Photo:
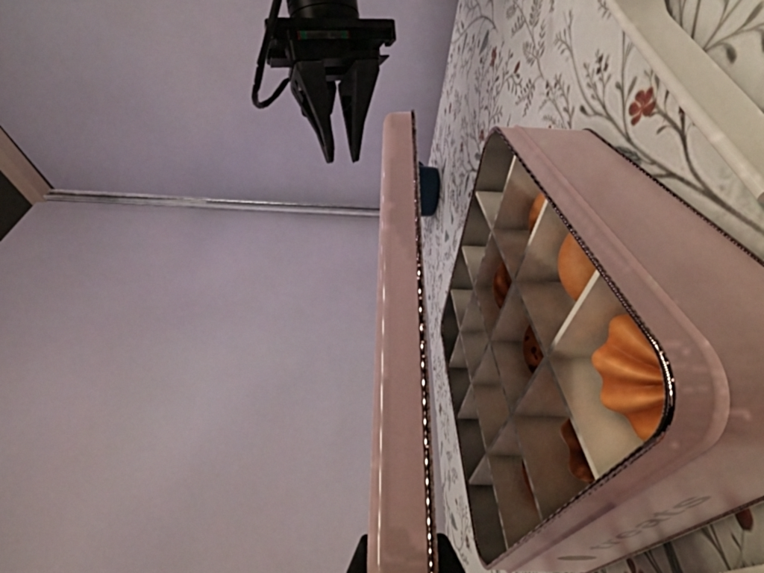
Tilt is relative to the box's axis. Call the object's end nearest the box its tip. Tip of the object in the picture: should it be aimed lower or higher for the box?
lower
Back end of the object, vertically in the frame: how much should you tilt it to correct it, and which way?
1.8°, up
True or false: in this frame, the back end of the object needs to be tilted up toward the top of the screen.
True
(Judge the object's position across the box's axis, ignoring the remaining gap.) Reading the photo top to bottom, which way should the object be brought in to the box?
Toward the top
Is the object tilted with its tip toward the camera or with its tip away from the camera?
It's tilted 6.1° with its tip toward the camera.
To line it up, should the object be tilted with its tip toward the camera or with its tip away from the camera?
Tilt it 6.1° with its tip away from the camera.
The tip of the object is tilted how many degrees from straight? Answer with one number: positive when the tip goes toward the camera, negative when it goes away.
+6.1°
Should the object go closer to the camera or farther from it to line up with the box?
Farther
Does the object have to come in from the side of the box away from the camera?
No
